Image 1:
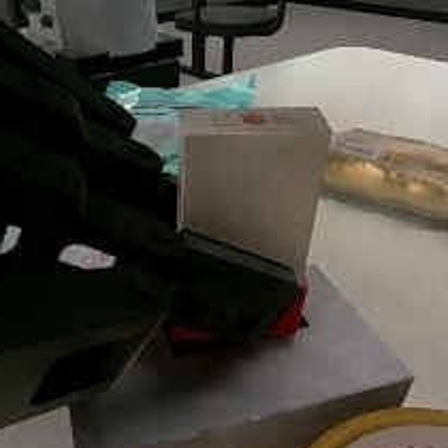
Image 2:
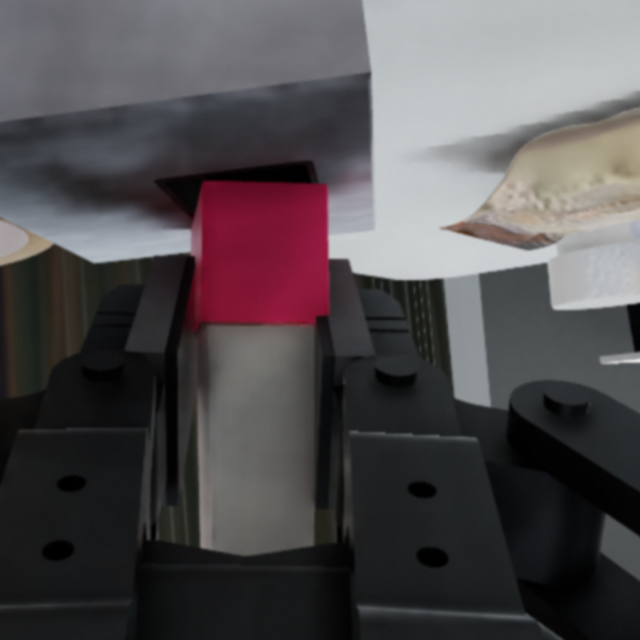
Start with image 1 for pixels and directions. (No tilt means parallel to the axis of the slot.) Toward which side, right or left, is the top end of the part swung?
right

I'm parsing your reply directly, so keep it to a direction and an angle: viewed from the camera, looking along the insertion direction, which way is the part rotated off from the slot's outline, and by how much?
clockwise 13°

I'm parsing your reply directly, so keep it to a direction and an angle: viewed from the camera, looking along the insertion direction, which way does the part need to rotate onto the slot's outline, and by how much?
counterclockwise 13°

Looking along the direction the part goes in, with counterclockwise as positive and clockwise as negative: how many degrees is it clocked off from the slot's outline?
-13°

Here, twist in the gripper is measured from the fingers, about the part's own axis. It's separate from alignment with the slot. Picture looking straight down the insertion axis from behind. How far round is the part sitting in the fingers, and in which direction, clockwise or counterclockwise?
6° clockwise

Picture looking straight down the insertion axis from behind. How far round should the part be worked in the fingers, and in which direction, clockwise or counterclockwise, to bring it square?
6° counterclockwise

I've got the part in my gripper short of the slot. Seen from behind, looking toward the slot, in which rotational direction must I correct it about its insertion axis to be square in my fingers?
Counter-clockwise

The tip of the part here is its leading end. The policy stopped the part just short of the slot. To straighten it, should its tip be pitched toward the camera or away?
Its tip should be pitched toward the camera.

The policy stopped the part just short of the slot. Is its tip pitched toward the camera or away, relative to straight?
Its tip is pitched away from the camera.
